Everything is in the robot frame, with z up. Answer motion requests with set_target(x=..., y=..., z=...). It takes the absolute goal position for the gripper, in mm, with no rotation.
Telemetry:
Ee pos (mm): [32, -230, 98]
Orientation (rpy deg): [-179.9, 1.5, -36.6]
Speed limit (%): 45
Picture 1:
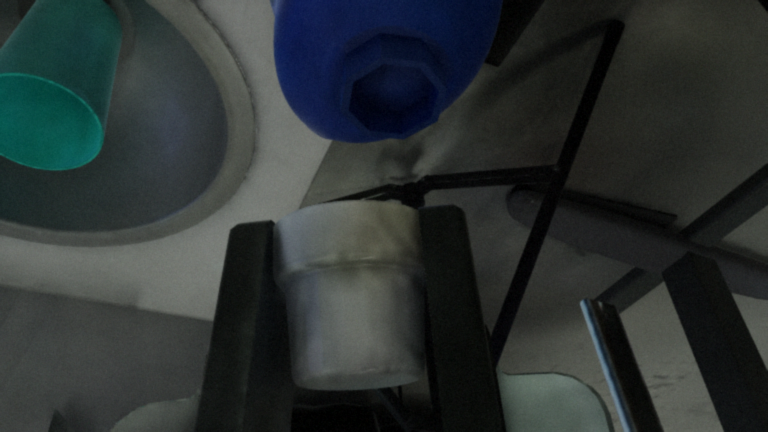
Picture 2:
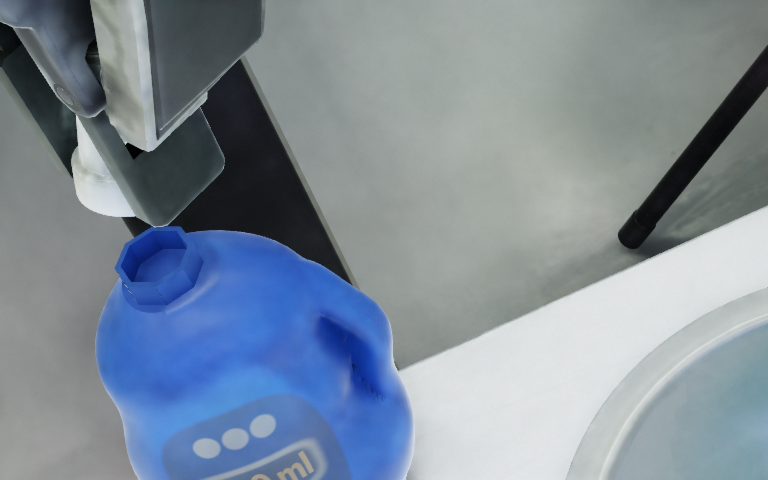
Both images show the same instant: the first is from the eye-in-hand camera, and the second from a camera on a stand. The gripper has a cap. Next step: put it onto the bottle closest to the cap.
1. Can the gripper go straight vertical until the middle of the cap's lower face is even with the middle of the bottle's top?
set_target(x=32, y=-230, z=71)
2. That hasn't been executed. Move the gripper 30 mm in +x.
set_target(x=62, y=-230, z=98)
